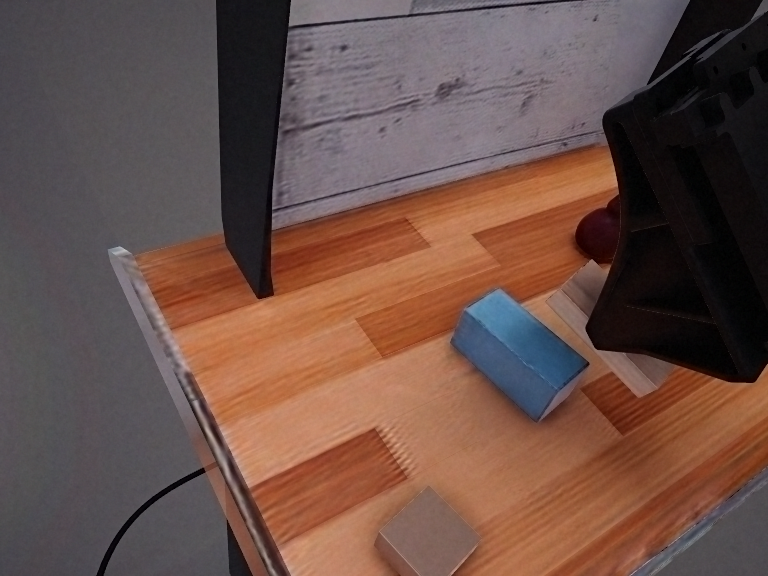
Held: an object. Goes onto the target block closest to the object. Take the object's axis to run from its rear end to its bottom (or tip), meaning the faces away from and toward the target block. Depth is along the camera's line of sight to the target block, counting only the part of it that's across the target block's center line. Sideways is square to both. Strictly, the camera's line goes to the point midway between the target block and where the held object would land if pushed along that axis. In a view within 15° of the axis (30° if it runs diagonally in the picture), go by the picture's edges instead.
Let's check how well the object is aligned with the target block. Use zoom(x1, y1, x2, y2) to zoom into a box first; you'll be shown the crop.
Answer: zoom(388, 120, 768, 500)
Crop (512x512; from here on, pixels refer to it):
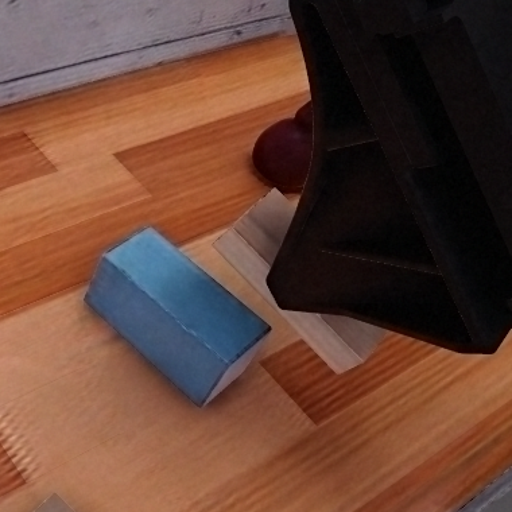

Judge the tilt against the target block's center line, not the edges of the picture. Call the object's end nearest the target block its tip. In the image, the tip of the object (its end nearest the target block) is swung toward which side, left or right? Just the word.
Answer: left

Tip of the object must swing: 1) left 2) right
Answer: 2

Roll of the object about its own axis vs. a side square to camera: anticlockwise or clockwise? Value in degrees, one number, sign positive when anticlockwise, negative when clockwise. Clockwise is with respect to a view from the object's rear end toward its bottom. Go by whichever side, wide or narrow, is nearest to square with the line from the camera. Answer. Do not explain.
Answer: 10

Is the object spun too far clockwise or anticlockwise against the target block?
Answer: anticlockwise

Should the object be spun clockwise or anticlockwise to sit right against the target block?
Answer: clockwise

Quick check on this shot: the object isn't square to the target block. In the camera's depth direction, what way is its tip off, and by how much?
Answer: Away from the camera, 10°

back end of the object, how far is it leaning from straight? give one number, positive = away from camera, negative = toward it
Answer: -10°
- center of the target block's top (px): (186,289)
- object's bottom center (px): (293,286)
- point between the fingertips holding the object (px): (294,269)
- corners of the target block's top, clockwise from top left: (100,252), (148,222), (275,327), (229,366)
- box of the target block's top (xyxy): [100, 222, 275, 366]
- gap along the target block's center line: 15.0 mm
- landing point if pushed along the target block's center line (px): (275,312)
